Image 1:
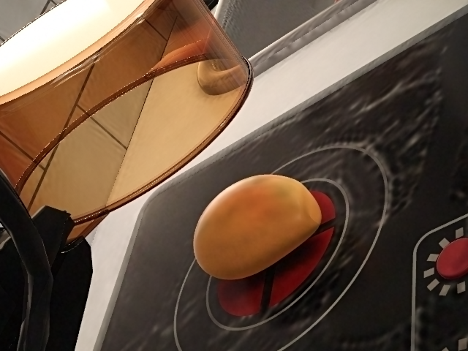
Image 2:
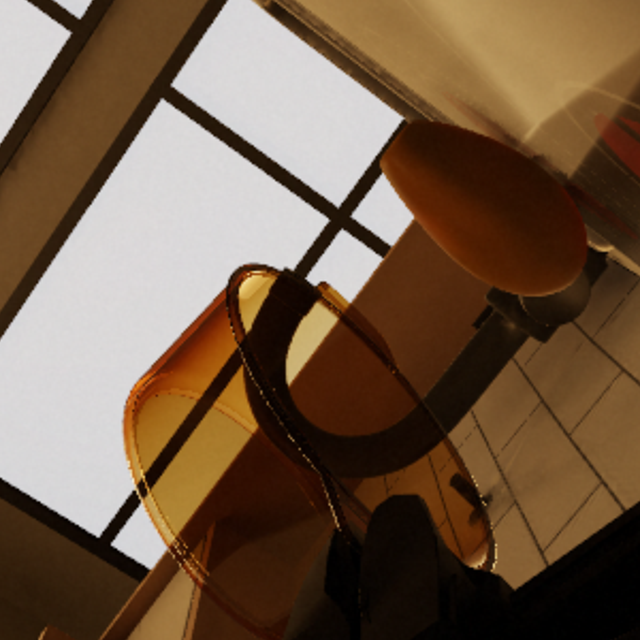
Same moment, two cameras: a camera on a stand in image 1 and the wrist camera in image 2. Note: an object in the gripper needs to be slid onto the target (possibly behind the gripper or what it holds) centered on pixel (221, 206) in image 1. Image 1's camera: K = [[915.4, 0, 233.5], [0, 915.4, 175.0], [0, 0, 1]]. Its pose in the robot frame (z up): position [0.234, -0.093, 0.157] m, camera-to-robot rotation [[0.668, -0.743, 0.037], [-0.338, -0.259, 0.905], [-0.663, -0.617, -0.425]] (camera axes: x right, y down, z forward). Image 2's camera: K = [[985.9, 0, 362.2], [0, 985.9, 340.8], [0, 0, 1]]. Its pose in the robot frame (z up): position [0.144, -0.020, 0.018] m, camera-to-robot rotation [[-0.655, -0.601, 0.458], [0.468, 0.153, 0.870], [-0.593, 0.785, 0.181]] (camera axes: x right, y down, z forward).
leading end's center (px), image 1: (130, 137)
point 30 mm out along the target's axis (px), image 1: (155, 146)
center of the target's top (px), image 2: (464, 266)
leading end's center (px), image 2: (371, 412)
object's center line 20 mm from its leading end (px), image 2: (304, 466)
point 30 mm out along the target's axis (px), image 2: (379, 376)
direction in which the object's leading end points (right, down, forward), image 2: [0.74, -0.62, -0.26]
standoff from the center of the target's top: 37 mm
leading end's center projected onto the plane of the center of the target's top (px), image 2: (476, 275)
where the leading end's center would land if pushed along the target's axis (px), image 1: (213, 211)
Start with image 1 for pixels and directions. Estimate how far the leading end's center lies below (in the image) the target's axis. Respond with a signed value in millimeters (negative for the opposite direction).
+3
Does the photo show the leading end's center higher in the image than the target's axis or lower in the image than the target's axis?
lower
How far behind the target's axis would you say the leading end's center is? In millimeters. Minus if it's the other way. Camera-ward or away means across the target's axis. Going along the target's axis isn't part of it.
+1
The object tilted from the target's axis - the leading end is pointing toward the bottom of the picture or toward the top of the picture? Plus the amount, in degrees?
down, 13 deg
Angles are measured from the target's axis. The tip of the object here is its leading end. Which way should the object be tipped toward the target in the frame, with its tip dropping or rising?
rising
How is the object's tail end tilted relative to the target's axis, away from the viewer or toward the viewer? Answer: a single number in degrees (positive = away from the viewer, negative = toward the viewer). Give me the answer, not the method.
-2
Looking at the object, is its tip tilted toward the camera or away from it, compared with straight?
away
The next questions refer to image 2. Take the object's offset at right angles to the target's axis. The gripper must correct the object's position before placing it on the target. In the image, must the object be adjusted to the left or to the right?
To the left
